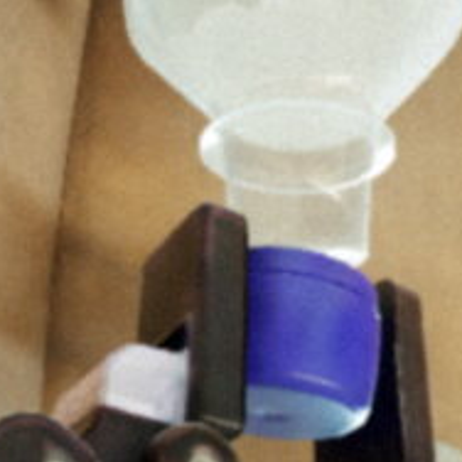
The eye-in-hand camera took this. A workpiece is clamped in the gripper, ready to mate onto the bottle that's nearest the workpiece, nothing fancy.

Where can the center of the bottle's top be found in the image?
(297, 254)

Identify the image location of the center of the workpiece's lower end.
(288, 286)

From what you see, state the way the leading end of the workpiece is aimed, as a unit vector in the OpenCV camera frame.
[0.14, -0.75, 0.65]

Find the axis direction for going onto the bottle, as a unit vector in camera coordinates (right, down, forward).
[0.03, -0.84, 0.55]

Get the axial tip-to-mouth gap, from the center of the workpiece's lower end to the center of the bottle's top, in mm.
5.2

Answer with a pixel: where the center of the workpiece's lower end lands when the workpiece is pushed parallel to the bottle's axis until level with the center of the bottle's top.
(289, 256)

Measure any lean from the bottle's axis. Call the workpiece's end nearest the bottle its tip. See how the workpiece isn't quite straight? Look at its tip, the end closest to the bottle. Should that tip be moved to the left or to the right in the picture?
Left

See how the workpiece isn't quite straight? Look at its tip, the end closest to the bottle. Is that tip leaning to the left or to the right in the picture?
Right

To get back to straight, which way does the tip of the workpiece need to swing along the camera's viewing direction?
Toward the camera
